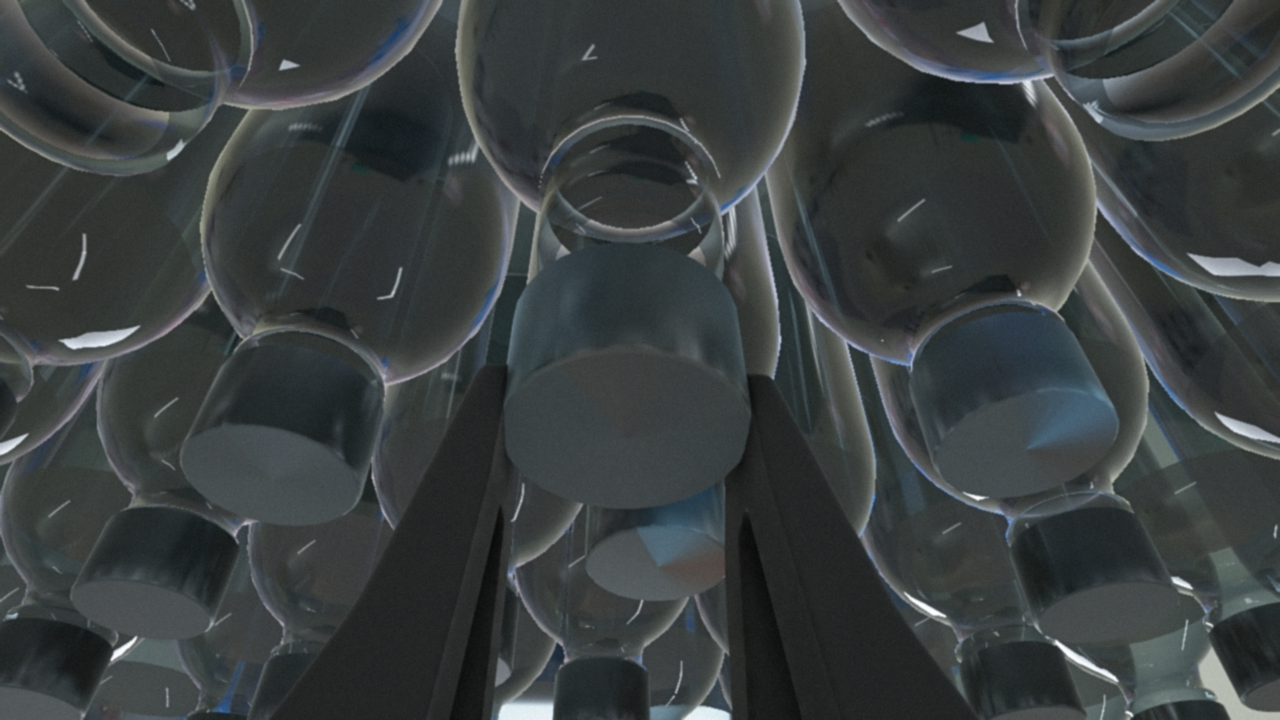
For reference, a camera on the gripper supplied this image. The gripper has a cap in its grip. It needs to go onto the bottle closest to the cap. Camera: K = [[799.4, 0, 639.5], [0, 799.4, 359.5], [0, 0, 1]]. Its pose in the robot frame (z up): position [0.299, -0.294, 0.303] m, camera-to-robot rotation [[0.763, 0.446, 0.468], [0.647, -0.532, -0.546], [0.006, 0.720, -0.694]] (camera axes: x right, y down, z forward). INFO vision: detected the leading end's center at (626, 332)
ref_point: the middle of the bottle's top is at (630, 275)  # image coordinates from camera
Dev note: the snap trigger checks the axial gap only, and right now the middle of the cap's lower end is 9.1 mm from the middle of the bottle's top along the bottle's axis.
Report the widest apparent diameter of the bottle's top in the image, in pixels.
186 px
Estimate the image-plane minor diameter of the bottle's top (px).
144 px
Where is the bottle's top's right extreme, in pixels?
(723, 275)
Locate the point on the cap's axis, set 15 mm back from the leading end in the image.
(626, 425)
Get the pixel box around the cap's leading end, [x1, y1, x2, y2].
[513, 242, 737, 406]
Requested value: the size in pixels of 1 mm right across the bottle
7.6
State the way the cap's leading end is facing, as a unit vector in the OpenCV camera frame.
[-0.01, -0.71, 0.70]
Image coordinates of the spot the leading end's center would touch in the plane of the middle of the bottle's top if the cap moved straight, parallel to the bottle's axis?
(626, 285)
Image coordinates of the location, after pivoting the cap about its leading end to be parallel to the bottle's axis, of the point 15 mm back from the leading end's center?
(625, 426)
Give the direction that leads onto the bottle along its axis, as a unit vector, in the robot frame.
[0.00, 0.00, -1.00]
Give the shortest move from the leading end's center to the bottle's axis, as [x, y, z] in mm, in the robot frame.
[-0.8, 1.6, 0.0]
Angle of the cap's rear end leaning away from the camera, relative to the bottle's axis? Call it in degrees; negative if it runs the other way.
-0.8
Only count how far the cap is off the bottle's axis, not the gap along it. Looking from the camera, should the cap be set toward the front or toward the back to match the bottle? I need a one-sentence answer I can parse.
It should be set toward the front.
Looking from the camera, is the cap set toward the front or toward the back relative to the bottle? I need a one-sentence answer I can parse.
It is set toward the back.
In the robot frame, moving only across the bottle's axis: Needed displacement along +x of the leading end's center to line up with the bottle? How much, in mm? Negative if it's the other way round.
-0.8
